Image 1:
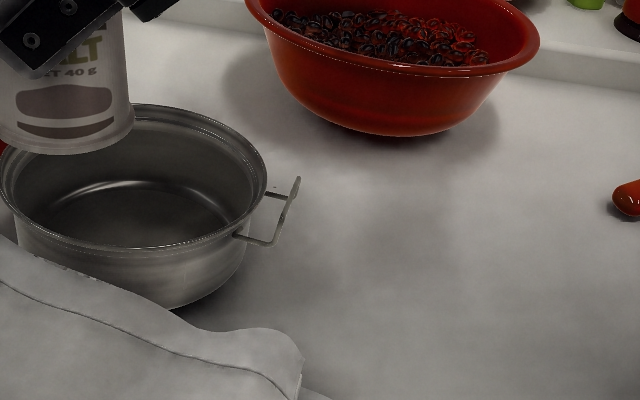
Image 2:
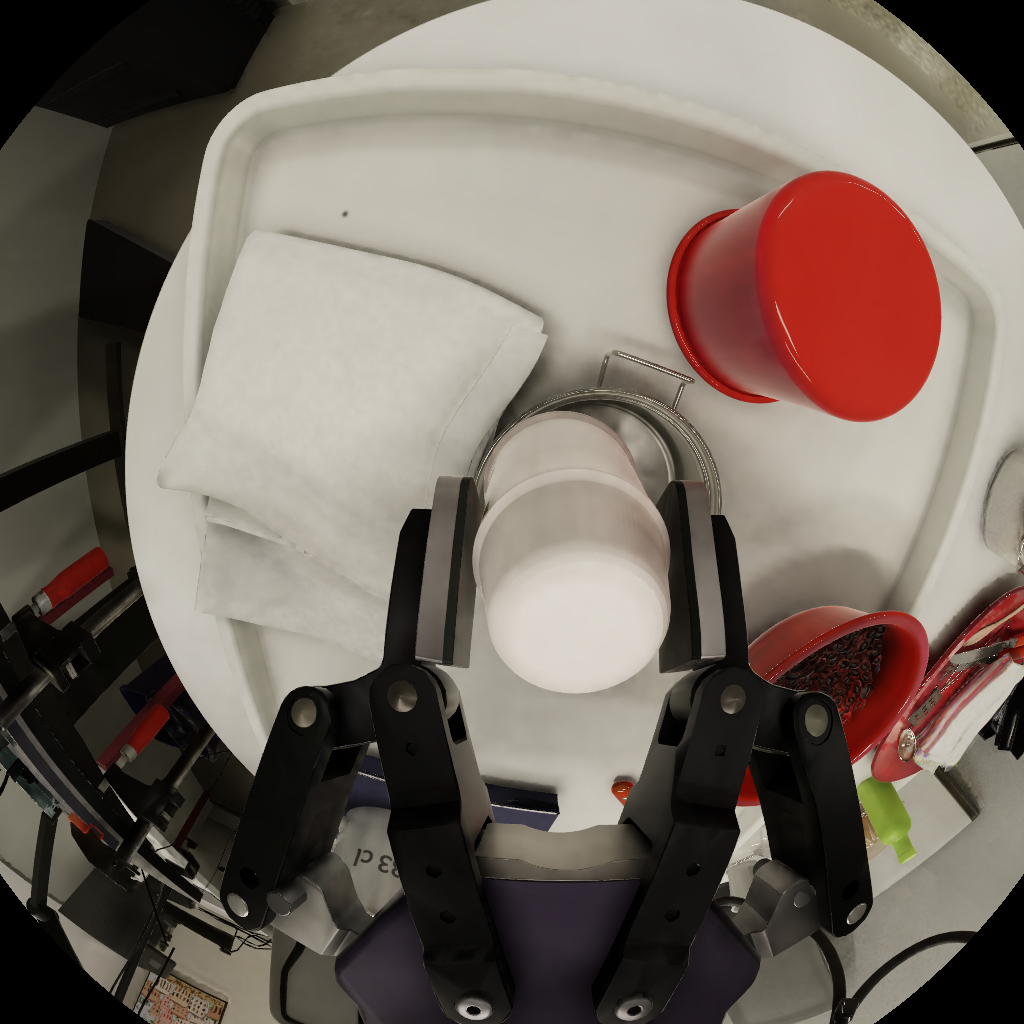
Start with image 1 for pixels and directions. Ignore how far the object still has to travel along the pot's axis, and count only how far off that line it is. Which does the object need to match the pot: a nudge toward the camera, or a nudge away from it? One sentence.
It needs a nudge away from the camera.
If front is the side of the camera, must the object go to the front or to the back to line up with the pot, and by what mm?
To the back, 13.4 mm.
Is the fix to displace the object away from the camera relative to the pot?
Yes
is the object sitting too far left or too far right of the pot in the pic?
too far left
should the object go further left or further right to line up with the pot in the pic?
further right
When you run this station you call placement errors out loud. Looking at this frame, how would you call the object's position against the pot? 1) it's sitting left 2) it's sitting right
1
